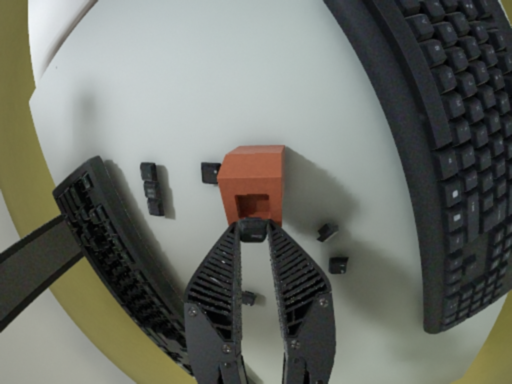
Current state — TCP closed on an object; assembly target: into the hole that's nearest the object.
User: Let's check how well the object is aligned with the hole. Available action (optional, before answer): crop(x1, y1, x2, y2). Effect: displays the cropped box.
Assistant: crop(200, 160, 300, 260)
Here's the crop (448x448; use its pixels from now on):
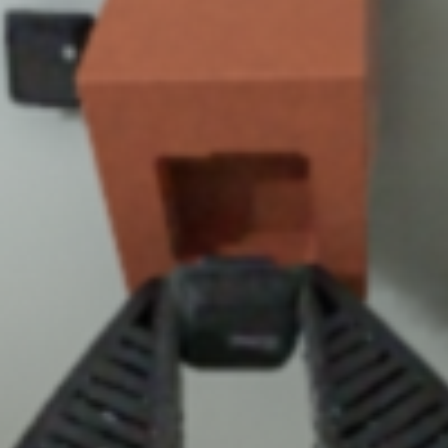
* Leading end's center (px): [235, 281]
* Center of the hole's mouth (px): [237, 211]
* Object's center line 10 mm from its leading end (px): [239, 337]
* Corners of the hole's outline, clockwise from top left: [152, 155], [308, 153], [315, 263], [173, 263]
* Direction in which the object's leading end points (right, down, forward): [-0.05, -0.64, 0.77]
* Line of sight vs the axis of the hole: 44°
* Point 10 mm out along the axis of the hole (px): [229, 266]
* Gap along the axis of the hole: 3.1 mm
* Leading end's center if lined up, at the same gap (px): [234, 228]

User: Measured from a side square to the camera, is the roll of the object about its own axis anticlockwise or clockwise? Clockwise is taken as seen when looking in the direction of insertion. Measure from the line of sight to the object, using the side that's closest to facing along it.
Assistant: Clockwise

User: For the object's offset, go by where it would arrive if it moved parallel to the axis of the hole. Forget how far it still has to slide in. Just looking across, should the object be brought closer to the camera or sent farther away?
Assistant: closer

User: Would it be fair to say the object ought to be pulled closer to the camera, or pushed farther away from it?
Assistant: pulled

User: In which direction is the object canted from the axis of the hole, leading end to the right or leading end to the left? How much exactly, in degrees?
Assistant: Left, 8°

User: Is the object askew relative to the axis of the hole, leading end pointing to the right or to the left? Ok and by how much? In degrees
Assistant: Left, 8°

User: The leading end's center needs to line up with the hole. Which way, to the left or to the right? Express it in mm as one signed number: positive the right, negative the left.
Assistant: -1.1

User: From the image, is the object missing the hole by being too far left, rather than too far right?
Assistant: No

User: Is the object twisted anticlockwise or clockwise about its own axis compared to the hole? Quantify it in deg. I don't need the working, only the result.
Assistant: Clockwise, 10°

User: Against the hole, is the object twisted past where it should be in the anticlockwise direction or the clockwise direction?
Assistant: clockwise
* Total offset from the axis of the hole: 10.3 mm
